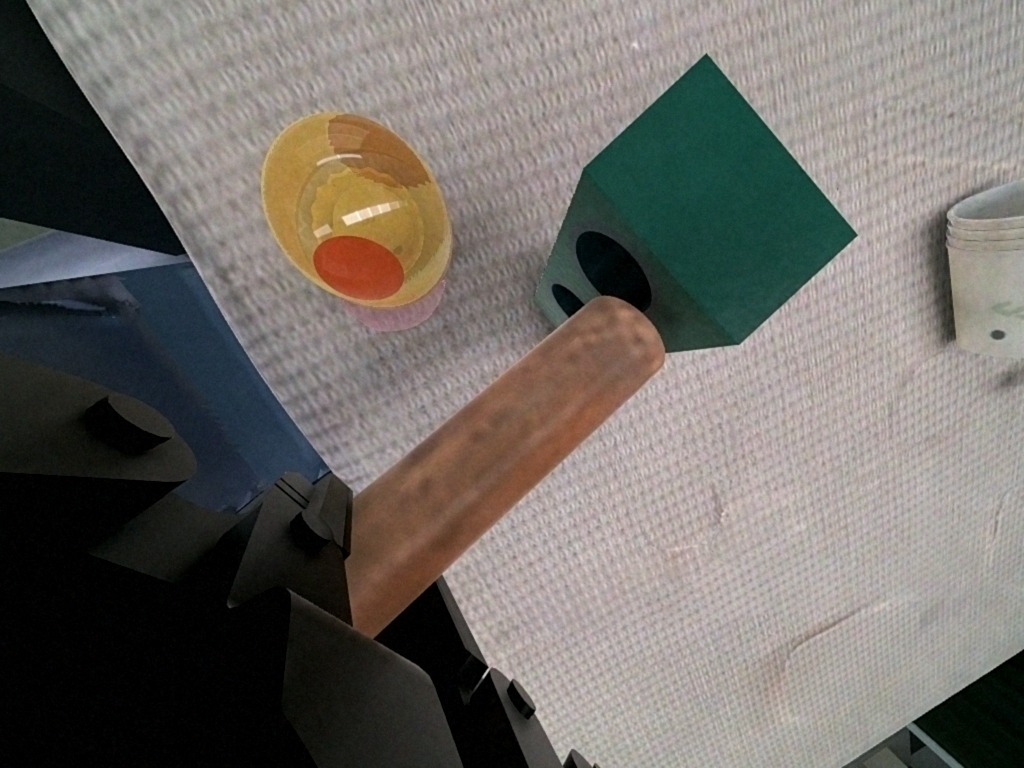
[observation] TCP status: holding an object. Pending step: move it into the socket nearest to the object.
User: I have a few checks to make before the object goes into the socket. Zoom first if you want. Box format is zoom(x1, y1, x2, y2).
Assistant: zoom(230, 140, 790, 700)
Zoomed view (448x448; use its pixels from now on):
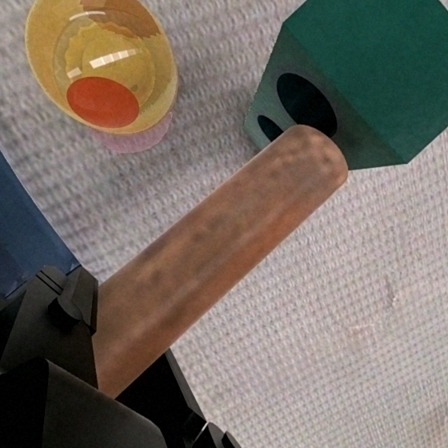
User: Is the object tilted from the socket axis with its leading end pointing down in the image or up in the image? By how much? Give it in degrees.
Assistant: down, 2 degrees
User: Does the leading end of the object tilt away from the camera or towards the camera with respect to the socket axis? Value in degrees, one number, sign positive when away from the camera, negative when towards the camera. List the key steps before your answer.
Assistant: If it were straight, the object would be seen about 70° from end-on
It's seen about 59° from end-on
Its rear end leans 70 - 59 = 11° towards the camera, so its leading end points away from the camera
=> 11
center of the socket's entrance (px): [304, 108]
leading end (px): [314, 156]
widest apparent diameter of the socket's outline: 80 px
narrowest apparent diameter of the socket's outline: 39 px
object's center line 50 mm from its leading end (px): [201, 256]
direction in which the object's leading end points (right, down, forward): [0.75, -0.64, 0.16]
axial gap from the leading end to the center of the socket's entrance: 9.5 mm
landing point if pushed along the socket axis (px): [335, 137]
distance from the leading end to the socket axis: 14.6 mm
